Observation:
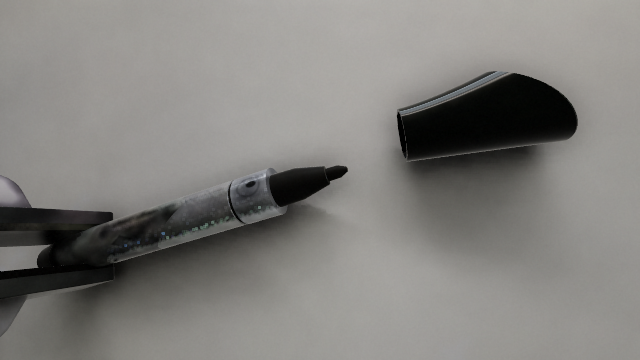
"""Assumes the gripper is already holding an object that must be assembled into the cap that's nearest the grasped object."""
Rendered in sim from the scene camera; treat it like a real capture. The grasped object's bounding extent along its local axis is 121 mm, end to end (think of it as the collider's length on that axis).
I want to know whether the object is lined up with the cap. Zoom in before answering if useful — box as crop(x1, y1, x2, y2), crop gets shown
crop(250, 40, 440, 230)
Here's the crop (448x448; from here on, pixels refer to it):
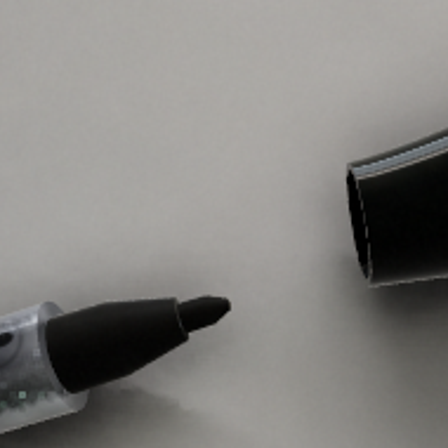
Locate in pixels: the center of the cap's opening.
(358, 225)
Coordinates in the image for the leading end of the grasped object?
(231, 303)
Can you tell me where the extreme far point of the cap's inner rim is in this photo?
(353, 228)
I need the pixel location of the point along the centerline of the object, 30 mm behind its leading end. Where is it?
(24, 367)
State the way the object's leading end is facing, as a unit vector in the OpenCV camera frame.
[0.94, -0.29, -0.19]
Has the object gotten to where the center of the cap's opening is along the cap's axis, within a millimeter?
No
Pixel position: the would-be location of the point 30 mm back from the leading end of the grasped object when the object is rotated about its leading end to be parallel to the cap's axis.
(20, 341)
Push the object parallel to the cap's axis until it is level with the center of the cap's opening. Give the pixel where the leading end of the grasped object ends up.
(369, 278)
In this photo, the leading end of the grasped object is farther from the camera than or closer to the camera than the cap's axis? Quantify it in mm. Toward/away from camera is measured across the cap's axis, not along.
Can't tell exactly from this view: probably between 10 mm closer and 0 mm. A closer look or another angle would help.
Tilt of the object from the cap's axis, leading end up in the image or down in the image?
Up
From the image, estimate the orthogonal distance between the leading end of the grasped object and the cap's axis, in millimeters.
7 mm
